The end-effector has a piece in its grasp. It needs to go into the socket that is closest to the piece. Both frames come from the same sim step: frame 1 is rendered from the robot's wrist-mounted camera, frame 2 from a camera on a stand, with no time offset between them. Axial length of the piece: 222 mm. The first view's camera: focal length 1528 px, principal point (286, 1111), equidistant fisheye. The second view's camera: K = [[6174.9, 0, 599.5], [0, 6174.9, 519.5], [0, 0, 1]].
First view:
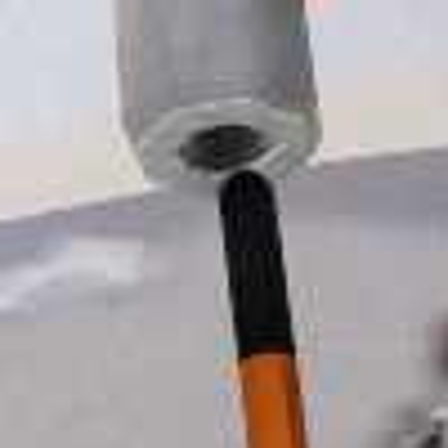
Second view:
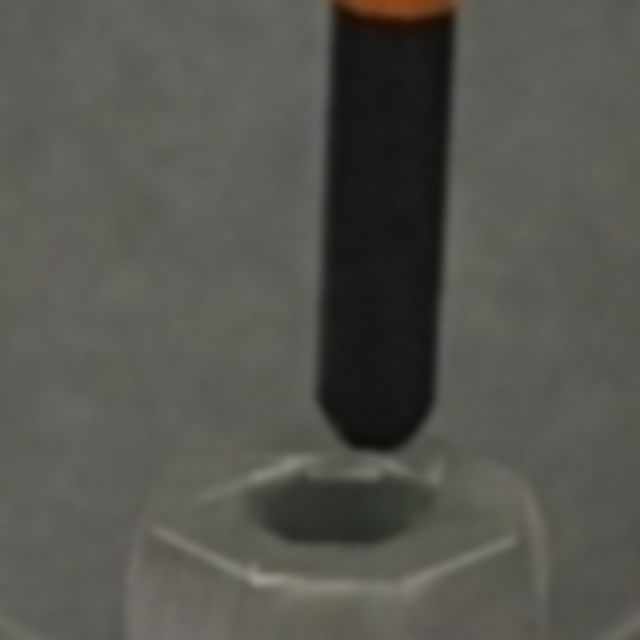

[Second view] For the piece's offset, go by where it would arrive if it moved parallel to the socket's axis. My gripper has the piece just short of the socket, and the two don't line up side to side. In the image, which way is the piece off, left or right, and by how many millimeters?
Right, 2.1 mm

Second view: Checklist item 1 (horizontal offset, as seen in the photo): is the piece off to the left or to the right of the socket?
Right

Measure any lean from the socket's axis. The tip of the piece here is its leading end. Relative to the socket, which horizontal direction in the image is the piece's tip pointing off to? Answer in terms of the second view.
Left

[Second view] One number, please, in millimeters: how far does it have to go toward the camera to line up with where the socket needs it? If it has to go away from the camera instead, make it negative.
+1.6 mm
